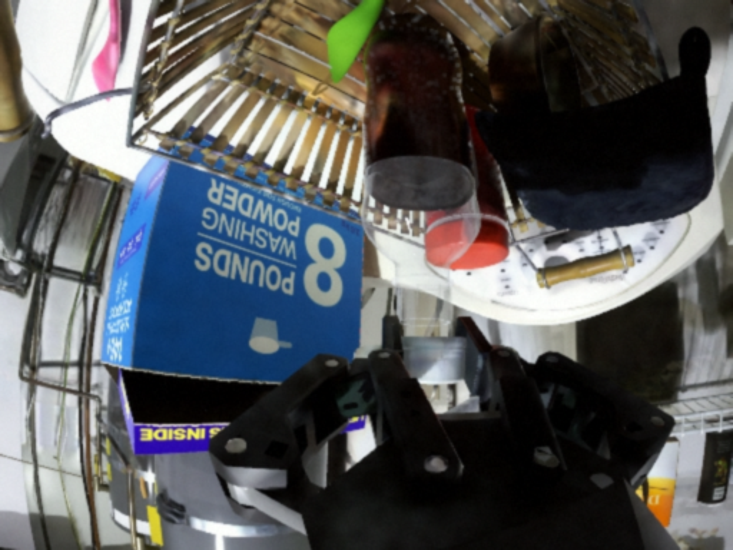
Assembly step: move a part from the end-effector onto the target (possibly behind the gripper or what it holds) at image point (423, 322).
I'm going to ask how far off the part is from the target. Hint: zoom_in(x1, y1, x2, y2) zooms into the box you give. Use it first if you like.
zoom_in(370, 250, 520, 400)
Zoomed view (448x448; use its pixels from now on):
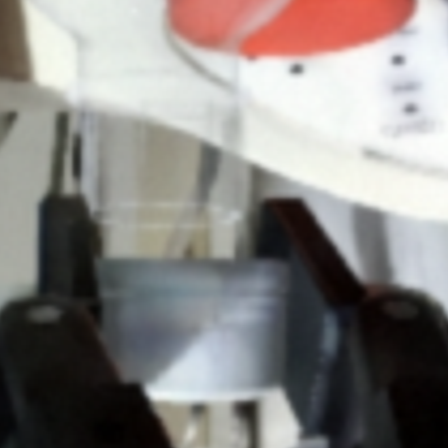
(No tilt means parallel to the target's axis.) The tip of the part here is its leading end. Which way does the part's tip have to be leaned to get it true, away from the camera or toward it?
Away
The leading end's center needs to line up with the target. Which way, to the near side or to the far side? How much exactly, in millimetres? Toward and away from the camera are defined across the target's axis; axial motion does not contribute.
Unclear from this view: somewhere between 1.0 mm to the far side and 20.0 mm to the far side. I'd look again from closer, or from another side.
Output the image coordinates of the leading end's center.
x=185, y=260
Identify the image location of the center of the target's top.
x=160, y=216
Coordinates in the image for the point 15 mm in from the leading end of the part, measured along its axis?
x=182, y=361
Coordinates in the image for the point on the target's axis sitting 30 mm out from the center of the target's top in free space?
x=154, y=408
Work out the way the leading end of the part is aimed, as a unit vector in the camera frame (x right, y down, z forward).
[0.04, -0.98, 0.20]
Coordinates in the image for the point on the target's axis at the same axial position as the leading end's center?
x=159, y=265
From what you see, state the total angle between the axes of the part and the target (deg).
4 degrees
